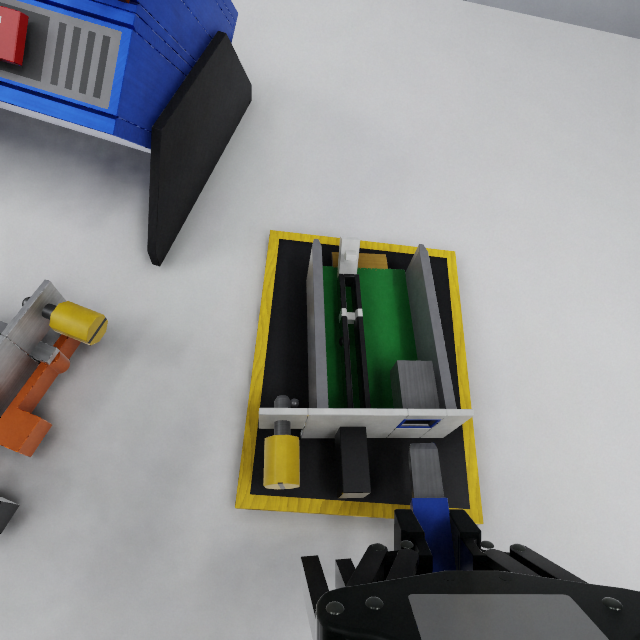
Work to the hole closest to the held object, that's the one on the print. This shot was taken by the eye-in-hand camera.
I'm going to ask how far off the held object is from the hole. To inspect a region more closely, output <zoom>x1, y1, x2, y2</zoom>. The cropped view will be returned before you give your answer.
<zoom>330, 360, 510, 540</zoom>
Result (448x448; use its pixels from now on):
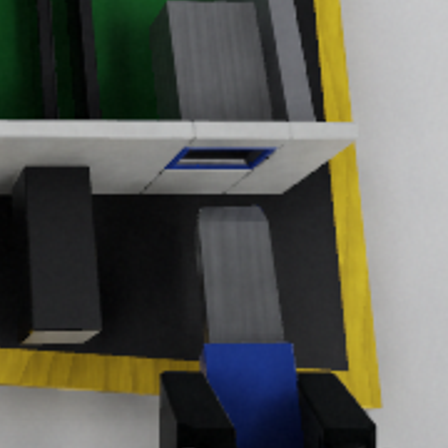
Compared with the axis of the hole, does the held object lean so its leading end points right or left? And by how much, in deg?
Right, 1.3 degrees
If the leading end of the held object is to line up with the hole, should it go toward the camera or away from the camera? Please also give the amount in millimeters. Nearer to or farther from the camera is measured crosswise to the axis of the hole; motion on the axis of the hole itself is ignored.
0 mm
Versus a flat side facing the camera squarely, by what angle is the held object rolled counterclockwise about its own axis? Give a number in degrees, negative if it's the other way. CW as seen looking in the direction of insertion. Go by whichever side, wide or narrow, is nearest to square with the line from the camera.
-6.5
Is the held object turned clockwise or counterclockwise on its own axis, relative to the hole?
Counterclockwise
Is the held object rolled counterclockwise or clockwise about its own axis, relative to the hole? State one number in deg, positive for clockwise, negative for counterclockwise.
-12.8
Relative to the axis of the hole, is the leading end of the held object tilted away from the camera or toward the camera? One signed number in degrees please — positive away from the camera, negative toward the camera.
+5.2
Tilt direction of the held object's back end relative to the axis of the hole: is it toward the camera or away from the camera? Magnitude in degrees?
Toward, 5.2 degrees
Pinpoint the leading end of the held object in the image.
[228, 212]
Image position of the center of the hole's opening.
[220, 159]
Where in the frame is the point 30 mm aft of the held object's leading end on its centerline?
[249, 396]
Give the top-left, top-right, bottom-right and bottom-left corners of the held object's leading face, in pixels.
[198, 206], [262, 204], [258, 219], [195, 220]
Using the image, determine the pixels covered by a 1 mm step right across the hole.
5.7
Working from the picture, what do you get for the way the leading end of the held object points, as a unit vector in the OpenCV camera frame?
[0.01, -0.83, 0.55]
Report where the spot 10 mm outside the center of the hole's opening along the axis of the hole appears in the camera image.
[227, 215]
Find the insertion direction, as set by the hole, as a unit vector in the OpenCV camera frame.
[-0.03, -0.88, 0.48]
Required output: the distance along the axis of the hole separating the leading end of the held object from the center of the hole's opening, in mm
9 mm
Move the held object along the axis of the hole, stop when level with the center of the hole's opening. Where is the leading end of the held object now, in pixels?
[221, 159]
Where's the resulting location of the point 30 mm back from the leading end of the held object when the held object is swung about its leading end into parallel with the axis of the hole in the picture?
[254, 398]
